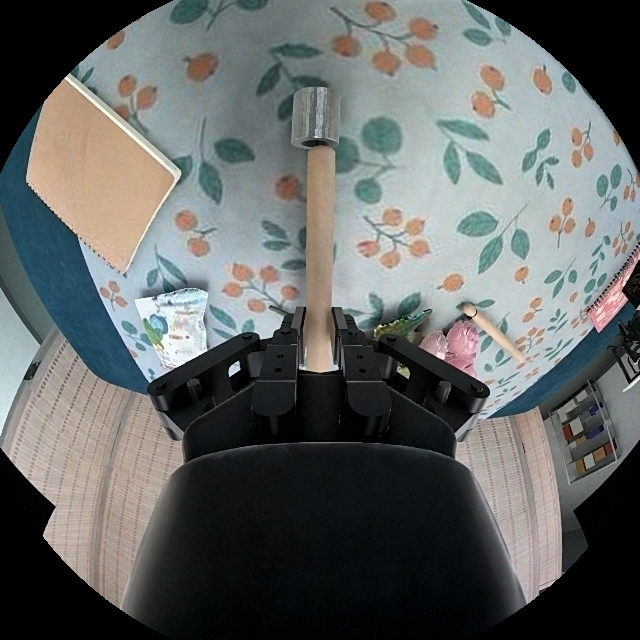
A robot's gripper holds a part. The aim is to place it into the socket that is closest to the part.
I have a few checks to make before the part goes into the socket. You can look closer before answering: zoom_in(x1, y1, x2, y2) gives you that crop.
zoom_in(260, 100, 380, 220)
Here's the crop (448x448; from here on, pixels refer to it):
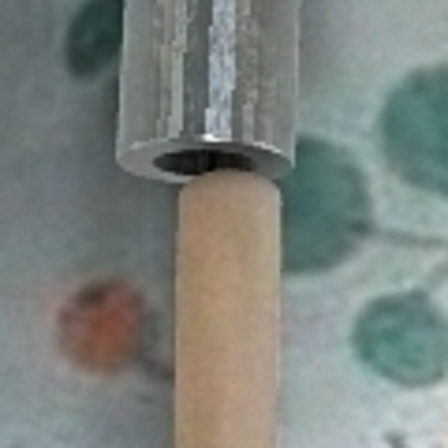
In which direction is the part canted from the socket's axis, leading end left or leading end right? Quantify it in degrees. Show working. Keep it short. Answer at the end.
Leading end at (230, 174)
30 mm back along its center line: (227, 349)
If it were straight, that would be at (223, 350)
The difference has a component of 3.1 px right
At about 6.35 px/mm, that's 3.1 / 6.35 = 0.5 mm
Its tail end leans asin(0.5 / 30) = 1° that way, so its leading end points left
So: left, 1°
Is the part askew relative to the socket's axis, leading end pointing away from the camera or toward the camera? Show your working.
If it were straight, the part would be seen about 75° from end-on
It's seen about 71° from end-on
Its tail end leans 75 - 71 = 4° toward the camera, so its leading end points away from the camera
So: away
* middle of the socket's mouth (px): (205, 164)
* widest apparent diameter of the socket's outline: 107 px
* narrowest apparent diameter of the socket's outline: 27 px
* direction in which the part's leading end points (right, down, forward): [0.02, -0.93, -0.37]
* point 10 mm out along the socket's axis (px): (203, 220)
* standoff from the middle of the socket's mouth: 1.8 mm
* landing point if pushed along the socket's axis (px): (231, 164)
